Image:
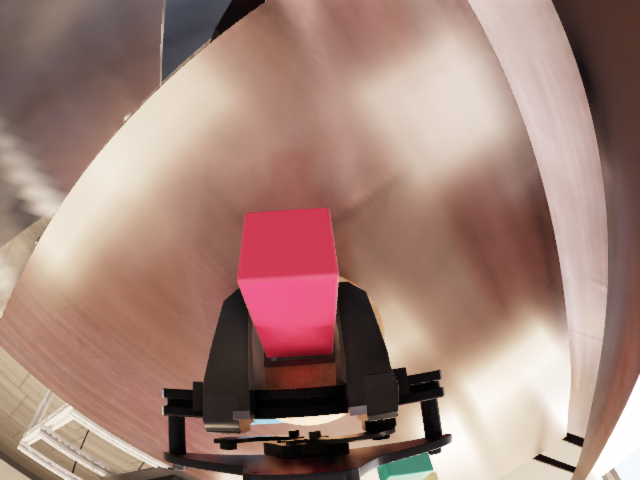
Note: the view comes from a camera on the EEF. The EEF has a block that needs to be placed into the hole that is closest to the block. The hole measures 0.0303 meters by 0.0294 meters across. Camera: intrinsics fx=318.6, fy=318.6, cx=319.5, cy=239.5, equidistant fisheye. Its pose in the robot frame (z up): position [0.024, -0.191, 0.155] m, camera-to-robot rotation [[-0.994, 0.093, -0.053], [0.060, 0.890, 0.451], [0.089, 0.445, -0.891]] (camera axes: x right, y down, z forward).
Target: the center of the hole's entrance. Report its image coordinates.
(303, 330)

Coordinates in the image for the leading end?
(298, 328)

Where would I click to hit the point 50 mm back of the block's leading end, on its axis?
(289, 261)

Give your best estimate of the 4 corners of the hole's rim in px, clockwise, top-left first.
(270, 307), (332, 302), (339, 355), (271, 361)

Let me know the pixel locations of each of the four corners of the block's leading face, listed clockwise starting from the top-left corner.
(267, 304), (327, 300), (333, 354), (267, 358)

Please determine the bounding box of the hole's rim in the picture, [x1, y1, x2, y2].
[270, 302, 339, 361]

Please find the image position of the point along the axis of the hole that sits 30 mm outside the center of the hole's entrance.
(297, 291)

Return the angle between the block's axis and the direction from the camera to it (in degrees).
26.1°

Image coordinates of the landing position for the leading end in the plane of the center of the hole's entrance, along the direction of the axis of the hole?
(298, 332)

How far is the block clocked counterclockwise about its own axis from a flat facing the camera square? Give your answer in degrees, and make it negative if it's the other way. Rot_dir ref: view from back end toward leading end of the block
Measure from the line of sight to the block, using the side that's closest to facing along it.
-4.7

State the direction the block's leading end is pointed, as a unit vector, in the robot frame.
[0.02, 0.93, -0.37]

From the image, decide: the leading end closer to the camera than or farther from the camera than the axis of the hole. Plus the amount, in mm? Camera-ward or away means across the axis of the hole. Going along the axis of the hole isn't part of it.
0 mm

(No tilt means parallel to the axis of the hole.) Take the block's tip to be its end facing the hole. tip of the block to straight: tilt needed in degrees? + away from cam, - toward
-5.1°

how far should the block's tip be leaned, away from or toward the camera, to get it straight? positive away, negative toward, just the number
-5.1°

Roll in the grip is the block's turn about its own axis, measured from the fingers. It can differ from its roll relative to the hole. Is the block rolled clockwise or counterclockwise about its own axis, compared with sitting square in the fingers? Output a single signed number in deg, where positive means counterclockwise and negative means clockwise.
-0.4

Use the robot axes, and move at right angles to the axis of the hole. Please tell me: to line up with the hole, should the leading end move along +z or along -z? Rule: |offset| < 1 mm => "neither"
neither

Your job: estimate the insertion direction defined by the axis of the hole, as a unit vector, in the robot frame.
[0.00, 0.96, -0.28]

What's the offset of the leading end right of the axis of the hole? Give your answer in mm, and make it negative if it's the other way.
-2

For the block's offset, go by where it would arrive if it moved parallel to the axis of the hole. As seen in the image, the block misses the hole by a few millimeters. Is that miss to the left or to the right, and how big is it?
To the left, 2 mm
